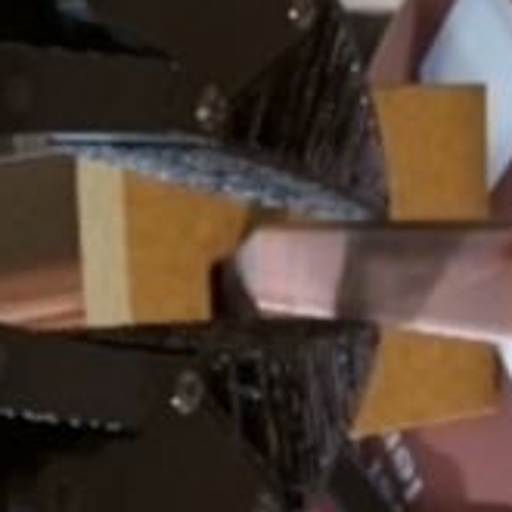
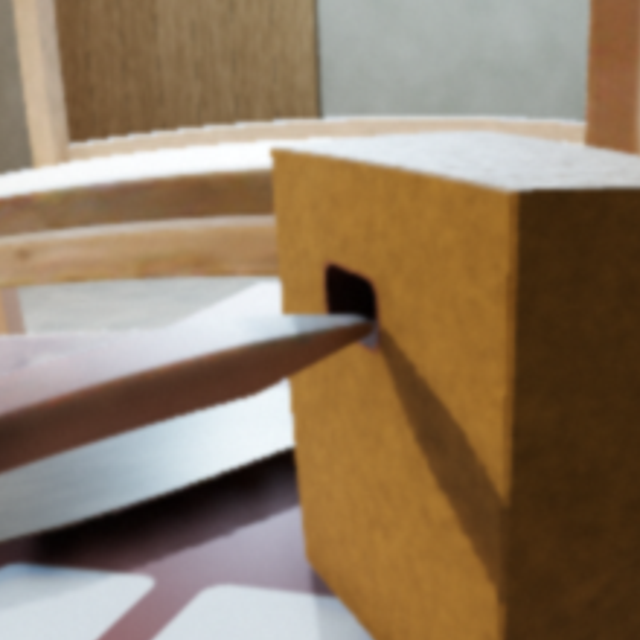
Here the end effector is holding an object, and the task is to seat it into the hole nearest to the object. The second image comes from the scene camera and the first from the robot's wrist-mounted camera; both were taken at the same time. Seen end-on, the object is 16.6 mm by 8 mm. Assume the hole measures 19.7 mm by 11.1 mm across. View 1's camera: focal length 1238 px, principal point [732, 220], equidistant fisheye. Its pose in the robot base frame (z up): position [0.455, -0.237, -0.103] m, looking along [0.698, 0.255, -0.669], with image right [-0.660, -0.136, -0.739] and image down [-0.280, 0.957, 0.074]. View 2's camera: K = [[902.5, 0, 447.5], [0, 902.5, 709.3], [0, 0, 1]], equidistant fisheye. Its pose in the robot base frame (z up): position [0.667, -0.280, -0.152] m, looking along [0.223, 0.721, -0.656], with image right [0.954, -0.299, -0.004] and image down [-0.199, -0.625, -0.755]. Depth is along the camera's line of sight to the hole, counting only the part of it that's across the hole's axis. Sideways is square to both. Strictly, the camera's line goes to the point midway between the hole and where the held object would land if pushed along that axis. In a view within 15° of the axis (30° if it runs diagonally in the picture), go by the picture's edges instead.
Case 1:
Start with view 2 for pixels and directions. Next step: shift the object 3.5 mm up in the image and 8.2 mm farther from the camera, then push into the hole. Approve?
No. Tilt the object's rear end 5° farther from the camera, pivoting on its leading end. Turn it 5° counterclockwise, as seen from its rear end. Then make that move, and slide it straight in.
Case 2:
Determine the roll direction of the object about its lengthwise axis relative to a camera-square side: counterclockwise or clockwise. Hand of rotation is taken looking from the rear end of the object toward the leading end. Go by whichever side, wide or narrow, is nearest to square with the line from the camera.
Clockwise
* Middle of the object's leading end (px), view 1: [237, 262]
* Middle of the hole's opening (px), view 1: [235, 303]
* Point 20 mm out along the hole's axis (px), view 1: [267, 317]
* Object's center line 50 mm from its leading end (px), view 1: [328, 268]
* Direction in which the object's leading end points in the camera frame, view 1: [-0.67, 0.01, 0.74]
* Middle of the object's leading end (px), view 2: [370, 323]
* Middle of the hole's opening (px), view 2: [350, 304]
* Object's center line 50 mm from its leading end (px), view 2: [38, 409]
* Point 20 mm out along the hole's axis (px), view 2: [227, 328]
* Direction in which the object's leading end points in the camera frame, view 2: [0.83, -0.37, 0.42]
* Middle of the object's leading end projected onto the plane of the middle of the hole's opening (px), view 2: [374, 323]
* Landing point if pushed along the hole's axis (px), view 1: [236, 262]
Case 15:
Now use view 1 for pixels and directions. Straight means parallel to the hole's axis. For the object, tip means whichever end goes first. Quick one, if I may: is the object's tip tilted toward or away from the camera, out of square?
Away
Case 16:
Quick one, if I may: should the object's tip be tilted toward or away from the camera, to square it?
Toward
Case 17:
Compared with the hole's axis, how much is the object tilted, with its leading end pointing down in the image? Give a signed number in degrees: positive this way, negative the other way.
4
